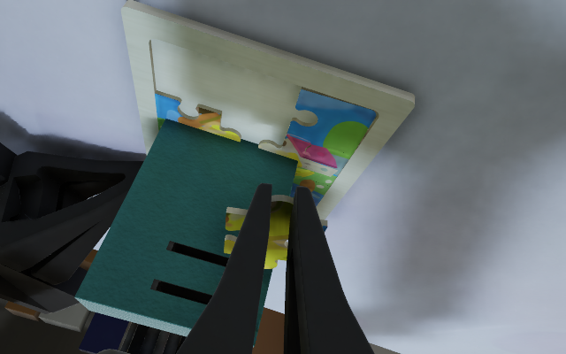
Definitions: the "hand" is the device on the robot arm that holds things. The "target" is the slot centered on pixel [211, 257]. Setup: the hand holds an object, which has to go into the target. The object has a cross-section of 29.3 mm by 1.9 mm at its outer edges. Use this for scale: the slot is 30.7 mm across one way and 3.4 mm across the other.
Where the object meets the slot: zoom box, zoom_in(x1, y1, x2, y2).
zoom_in(130, 94, 390, 354)
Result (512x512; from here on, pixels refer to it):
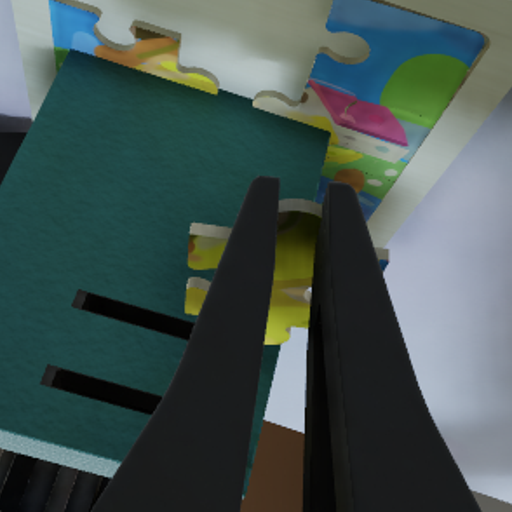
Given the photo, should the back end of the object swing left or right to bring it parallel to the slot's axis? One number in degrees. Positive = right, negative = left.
+5.8
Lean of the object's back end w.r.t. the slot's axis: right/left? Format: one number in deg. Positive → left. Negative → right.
+5.8
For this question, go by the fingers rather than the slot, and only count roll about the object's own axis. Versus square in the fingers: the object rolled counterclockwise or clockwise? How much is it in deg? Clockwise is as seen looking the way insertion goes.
clockwise, 1.0°
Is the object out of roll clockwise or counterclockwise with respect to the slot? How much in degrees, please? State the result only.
counterclockwise, 7.7°
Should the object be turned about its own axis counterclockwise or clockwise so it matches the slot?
clockwise
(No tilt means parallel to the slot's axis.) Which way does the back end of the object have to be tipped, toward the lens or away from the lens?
Toward the lens
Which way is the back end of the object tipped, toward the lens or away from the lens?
Away from the lens
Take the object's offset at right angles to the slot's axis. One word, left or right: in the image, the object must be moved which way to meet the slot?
left
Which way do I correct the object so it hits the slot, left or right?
left
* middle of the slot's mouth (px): [160, 322]
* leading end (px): [261, 339]
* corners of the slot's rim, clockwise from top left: [87, 292], [237, 336], [233, 352], [81, 308]
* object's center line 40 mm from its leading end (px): [291, 240]
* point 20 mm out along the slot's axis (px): [168, 288]
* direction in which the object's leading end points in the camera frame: [-0.15, 0.55, 0.82]
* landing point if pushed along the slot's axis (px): [253, 351]
